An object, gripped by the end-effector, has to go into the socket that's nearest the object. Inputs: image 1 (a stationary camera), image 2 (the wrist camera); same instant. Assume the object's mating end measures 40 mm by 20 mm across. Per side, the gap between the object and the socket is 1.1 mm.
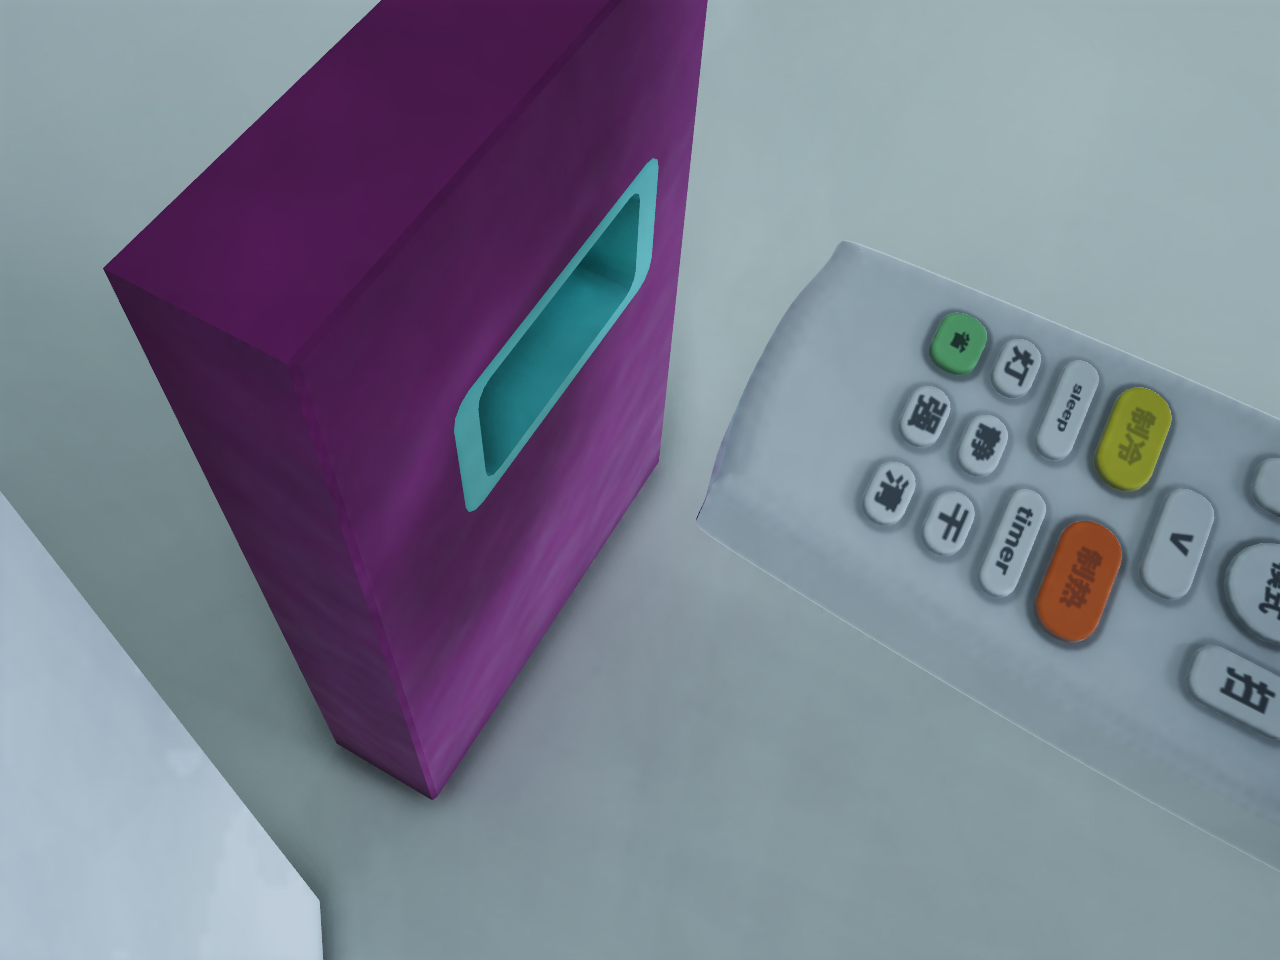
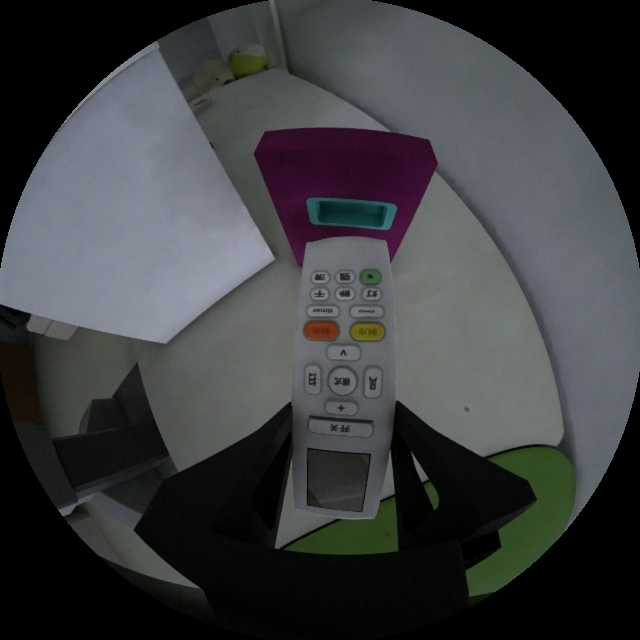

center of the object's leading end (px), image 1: [752, 374]
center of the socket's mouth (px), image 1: [564, 334]
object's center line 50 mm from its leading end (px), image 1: [1113, 557]
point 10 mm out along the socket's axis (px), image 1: [625, 364]
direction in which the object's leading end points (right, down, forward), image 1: [-0.89, -0.46, 0.07]
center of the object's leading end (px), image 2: [347, 242]
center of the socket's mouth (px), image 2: [351, 214]
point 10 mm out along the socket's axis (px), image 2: [350, 227]
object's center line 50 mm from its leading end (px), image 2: [346, 344]
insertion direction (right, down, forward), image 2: [0.10, -0.98, 0.18]
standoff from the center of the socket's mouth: 28.8 mm
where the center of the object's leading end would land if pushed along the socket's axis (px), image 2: [349, 200]
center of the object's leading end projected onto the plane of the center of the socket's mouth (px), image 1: [558, 282]
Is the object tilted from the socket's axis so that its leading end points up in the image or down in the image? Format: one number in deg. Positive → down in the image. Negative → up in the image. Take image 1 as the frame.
-1
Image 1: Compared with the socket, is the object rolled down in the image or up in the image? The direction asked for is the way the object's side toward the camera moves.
down
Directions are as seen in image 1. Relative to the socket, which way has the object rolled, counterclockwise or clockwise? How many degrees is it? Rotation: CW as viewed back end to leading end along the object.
counterclockwise, 7°
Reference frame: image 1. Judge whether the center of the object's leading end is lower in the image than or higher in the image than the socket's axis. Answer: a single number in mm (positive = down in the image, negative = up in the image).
-6.0
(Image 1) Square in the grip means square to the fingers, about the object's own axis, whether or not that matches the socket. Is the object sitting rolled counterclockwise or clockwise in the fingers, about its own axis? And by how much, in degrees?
counterclockwise, 8°
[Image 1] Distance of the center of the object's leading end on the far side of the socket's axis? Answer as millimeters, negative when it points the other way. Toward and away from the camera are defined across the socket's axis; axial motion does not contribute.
-11.1
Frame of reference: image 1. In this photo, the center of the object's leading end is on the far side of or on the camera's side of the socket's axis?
camera's side
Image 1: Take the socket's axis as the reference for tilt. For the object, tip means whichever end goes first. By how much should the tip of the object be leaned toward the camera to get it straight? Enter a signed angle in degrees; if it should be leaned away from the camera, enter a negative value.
-9°
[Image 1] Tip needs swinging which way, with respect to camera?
Away from the camera.
